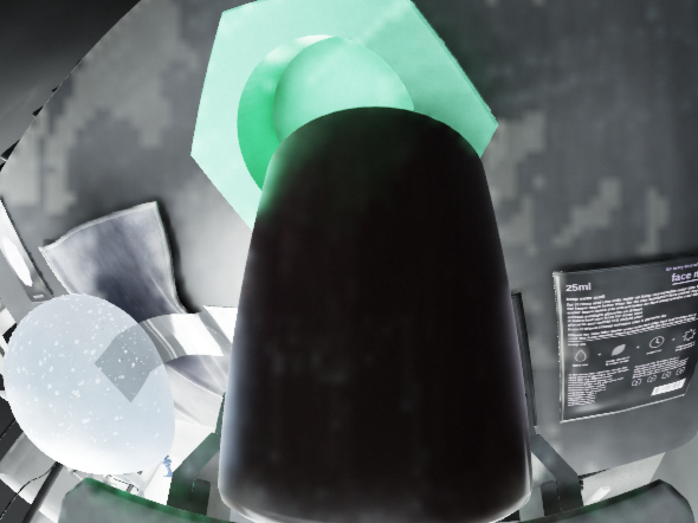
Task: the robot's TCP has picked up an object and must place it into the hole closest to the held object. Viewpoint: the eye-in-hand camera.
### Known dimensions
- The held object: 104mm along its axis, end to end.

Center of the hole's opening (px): (320, 137)
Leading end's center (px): (376, 195)
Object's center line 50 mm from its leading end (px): (375, 325)
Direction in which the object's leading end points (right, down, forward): [-0.01, -0.81, 0.58]
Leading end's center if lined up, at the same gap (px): (302, 151)
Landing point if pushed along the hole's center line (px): (385, 175)
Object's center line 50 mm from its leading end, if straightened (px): (337, 273)
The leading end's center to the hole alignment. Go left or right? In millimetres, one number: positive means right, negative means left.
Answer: -28.1
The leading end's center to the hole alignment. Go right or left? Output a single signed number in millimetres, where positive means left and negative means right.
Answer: 28.1
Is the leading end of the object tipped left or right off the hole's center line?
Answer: Left
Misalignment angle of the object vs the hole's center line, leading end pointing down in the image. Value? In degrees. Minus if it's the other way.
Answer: -28
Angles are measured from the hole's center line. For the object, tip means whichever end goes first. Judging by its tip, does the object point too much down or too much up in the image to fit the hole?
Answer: up
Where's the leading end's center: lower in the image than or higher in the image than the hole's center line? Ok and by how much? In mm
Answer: Lower, 15.8 mm
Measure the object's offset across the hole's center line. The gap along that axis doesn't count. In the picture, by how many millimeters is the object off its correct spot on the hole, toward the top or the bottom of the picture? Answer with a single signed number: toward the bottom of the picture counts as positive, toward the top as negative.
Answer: +15.8 mm
